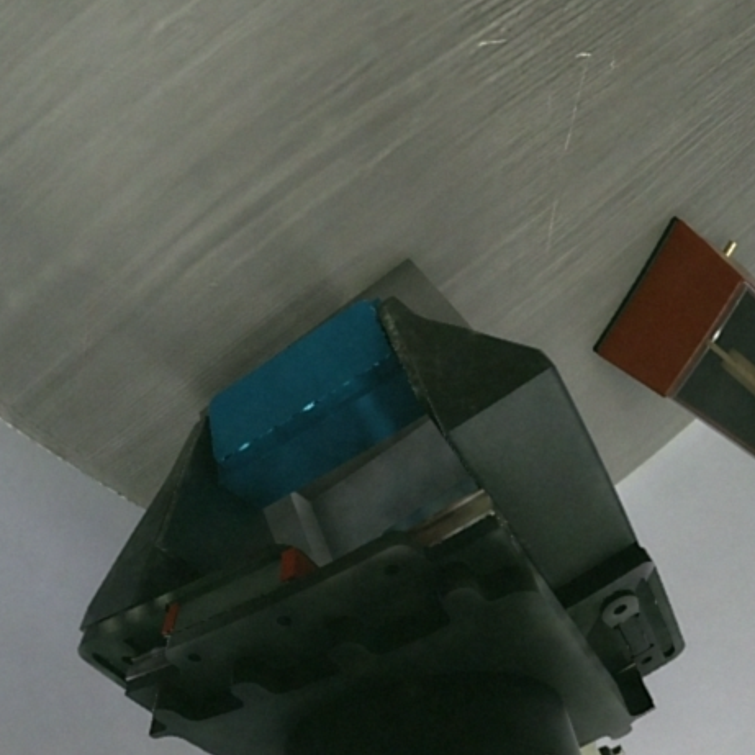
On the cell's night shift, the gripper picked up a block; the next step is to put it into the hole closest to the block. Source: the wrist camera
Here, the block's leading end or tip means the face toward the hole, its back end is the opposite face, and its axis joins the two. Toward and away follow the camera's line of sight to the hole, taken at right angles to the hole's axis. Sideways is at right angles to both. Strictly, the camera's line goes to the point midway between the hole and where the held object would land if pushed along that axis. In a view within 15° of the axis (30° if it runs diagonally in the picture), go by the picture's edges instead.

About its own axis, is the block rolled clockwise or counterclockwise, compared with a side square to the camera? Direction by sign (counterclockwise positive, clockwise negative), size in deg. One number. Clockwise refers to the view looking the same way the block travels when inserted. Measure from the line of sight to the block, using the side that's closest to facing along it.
-21

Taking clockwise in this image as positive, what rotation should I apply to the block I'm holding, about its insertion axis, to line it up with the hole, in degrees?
-6°

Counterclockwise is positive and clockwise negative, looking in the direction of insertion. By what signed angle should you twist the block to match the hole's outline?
+6°

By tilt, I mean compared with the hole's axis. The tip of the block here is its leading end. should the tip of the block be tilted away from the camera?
yes

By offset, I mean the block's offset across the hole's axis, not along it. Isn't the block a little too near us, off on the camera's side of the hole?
No

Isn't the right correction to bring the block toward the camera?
Yes

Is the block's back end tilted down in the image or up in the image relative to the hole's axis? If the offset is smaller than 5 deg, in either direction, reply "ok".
ok

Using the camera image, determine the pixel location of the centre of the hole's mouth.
(387, 470)

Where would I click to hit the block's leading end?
(335, 422)

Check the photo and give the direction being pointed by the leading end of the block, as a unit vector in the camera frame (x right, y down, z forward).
[0.54, 0.60, 0.60]

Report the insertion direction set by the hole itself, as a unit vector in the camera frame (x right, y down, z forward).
[0.51, 0.57, 0.64]

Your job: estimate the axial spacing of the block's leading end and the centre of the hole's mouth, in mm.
19.0 mm

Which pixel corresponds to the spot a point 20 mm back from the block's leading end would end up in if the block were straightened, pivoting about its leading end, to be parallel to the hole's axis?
(300, 389)

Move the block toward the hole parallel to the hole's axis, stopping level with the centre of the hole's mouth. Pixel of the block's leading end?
(363, 449)
